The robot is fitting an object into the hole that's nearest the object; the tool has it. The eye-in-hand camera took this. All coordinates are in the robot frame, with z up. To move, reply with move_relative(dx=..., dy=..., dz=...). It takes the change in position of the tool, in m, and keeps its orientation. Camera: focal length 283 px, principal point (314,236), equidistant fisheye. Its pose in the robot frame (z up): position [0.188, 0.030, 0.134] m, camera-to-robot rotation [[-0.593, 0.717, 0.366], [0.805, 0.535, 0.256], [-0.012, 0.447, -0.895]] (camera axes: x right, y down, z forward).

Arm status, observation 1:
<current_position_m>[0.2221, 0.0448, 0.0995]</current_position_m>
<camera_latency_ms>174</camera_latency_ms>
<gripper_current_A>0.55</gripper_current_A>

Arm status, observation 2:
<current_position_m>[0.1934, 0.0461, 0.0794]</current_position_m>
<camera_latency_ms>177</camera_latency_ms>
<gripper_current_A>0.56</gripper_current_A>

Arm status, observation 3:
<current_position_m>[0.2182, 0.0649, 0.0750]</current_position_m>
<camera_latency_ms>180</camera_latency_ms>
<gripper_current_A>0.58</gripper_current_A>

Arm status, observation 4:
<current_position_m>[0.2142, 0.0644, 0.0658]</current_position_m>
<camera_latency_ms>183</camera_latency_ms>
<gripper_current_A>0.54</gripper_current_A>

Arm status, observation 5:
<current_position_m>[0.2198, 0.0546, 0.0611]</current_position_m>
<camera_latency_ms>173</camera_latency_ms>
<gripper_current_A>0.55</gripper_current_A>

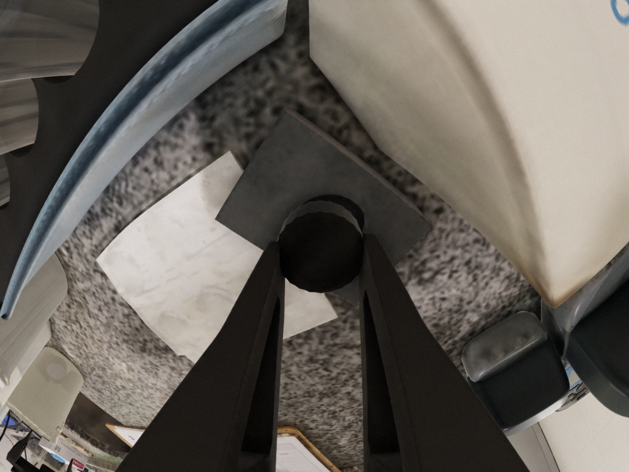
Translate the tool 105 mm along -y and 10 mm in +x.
move_relative(dx=0.0100, dy=-0.1050, dz=0.0000)
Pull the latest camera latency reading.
173 ms
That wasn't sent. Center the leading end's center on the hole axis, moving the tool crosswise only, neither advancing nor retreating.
move_relative(dx=0.0002, dy=0.0041, dz=0.0000)
